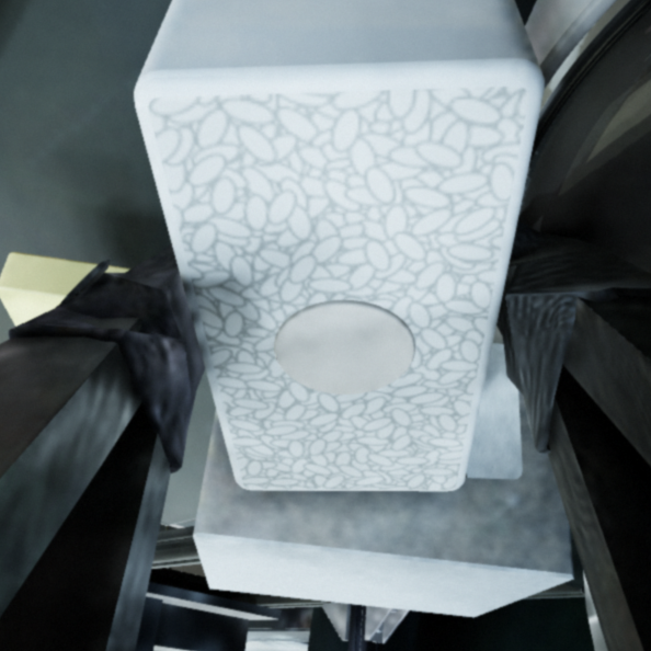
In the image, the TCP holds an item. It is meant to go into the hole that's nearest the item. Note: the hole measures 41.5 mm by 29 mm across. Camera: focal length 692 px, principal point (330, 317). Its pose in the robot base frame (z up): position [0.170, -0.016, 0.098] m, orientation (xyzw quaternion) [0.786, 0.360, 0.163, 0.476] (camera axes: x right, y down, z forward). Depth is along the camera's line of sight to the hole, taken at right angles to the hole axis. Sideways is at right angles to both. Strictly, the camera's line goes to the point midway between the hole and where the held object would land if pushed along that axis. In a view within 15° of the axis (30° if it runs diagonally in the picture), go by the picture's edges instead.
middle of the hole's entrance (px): (414, 398)
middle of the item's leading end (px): (351, 433)
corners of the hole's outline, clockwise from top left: (315, 320), (516, 345), (523, 484), (300, 458)
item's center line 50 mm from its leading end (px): (340, 193)
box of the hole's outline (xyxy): [300, 320, 523, 484]
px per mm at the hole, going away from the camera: 4.7
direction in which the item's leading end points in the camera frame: [0.05, 0.68, 0.73]
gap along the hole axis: 11 mm
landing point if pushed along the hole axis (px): (343, 453)
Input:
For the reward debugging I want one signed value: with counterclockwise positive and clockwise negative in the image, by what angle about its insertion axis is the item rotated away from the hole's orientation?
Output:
3.3°
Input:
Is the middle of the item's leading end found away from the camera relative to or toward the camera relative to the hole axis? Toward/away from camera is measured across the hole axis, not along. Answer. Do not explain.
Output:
toward
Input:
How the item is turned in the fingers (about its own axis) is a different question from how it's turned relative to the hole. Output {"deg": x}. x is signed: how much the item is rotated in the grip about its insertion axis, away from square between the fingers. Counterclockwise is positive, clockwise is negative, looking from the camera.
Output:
{"deg": -2.1}
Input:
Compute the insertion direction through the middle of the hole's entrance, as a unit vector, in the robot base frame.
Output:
[0.65, -0.76, 0.00]
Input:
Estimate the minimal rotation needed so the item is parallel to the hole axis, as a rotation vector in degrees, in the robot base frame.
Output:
[10, 8, -10]
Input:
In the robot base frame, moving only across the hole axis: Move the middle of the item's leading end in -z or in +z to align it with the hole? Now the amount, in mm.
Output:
-z, 13 mm
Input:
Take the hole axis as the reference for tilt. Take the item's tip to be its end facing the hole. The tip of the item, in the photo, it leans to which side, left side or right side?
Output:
right
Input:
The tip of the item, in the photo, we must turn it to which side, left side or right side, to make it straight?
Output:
left
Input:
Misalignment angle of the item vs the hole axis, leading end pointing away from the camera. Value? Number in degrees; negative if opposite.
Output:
-9.0
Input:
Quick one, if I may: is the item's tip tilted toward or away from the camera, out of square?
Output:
Toward
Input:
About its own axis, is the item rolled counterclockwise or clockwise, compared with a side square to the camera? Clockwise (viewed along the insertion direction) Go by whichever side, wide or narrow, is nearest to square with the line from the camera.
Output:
clockwise
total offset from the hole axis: 18 mm
